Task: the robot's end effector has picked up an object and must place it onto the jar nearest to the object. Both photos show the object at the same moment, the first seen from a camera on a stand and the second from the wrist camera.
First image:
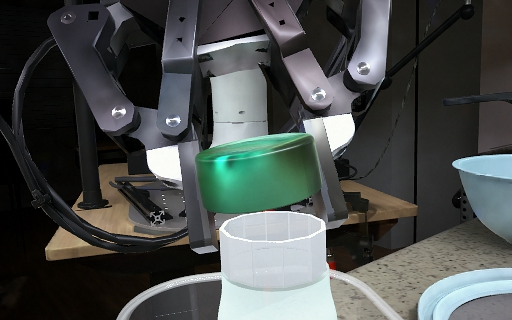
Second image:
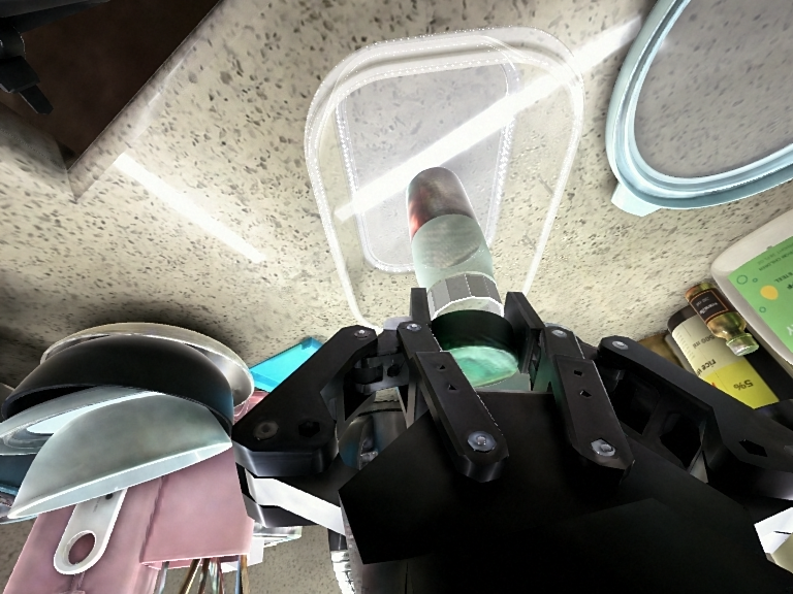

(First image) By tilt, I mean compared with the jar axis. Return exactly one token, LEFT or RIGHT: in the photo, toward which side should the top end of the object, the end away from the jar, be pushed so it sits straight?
RIGHT

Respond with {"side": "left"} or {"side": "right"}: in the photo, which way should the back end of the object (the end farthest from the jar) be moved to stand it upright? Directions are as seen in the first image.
{"side": "right"}

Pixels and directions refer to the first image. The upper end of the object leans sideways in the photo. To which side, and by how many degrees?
Left, 8°

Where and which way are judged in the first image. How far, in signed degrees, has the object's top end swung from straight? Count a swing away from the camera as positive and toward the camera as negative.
-2°

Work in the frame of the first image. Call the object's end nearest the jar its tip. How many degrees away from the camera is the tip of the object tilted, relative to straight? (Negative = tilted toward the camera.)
2°

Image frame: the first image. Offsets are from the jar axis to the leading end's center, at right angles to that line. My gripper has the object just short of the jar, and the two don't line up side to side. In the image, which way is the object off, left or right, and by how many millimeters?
Left, 3.2 mm

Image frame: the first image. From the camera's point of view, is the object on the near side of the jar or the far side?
The far side.
